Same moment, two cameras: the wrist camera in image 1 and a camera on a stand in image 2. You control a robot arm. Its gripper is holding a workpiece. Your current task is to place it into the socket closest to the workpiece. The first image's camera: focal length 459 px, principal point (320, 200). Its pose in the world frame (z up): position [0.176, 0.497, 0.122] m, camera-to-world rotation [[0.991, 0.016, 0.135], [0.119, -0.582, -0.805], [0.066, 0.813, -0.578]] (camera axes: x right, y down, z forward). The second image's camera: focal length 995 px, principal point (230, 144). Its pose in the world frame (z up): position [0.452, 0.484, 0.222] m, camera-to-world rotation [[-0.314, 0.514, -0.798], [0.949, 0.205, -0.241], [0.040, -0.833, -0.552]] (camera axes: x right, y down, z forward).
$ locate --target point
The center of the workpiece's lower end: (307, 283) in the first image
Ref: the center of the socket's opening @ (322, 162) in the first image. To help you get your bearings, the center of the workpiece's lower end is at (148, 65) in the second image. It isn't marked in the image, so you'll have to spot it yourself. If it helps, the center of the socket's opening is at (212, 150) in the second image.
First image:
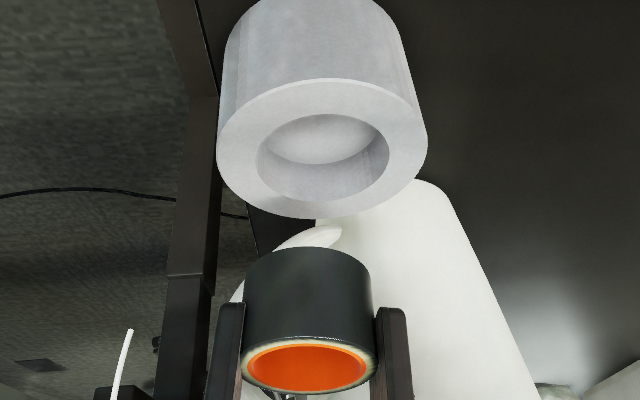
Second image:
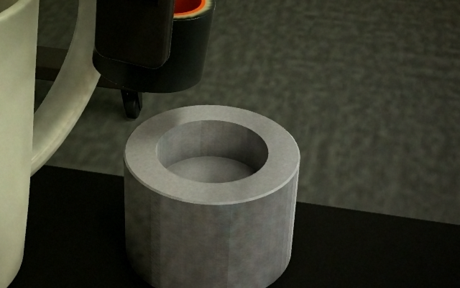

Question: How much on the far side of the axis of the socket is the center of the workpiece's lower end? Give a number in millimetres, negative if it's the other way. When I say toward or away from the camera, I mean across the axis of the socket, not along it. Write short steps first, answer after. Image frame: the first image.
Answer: The first image: leading end at (307, 283), socket at (322, 162)
The second image: leading end at (148, 65), socket at (212, 150)
Let g be the gap along the axis, d the offset away from the first image's camera, and s the offset to the right in the first image
s ≈ -6.5 mm
In the first image it looks 33.8 mm out along the axis: 0.77 g + 0.64 d + 0.02 s = 33.8
In the second image it looks -21.7 mm across the axis (right is positive): -0.99 d - 0.16 s = -21.7
Solving: g = 25.0 mm, d = 23.0 mm
Answer: +23.0
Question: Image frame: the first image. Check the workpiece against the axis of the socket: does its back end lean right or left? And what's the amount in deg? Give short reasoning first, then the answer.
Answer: Leading end at (307, 283)
20 mm back along its center line: (307, 350)
If it were straight, that would be at (311, 353)
The difference has a component of 4.2 px left
At about 3.86 px/mm, that's 4.2 / 3.86 = 1.1 mm
Its back end leans asin(1.1 / 20) = 3° that way, so its leading end points right
Answer: Left, 3°
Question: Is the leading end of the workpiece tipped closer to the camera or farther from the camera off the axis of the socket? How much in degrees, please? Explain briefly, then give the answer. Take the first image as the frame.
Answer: Leading end at (307, 283)
20 mm back along its center line: (307, 350)
If it were straight, that would be at (311, 353)
The difference has a component of 3.0 px closer to the camera
At about 1.2 px/mm, that's 3.0 / 1.2 = 2.5 mm
Its back end leans asin(2.5 / 20) = 7° that way, so its leading end points farther from the camera
Answer: Farther, 7°
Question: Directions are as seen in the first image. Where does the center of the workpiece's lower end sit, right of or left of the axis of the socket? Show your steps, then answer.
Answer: Leading end at (307, 283), socket at (322, 162)
Gap along the axis ≈ 24.9 mm
Pushed straight in, it lands at (304, 211)
Its miss has a component of 22.0 px left
Scale that way ≈ 3.36 px/mm
Offset = 22.0 / 3.36 = 6.5 mm
Answer: Left
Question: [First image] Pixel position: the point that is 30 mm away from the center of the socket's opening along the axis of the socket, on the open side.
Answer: (331, 259)
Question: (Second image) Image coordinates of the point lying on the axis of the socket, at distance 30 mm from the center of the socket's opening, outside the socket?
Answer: (215, 70)
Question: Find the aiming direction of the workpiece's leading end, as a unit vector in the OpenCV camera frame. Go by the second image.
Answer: [-0.17, 0.84, 0.52]
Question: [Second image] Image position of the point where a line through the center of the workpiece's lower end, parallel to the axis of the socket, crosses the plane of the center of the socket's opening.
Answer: (148, 130)
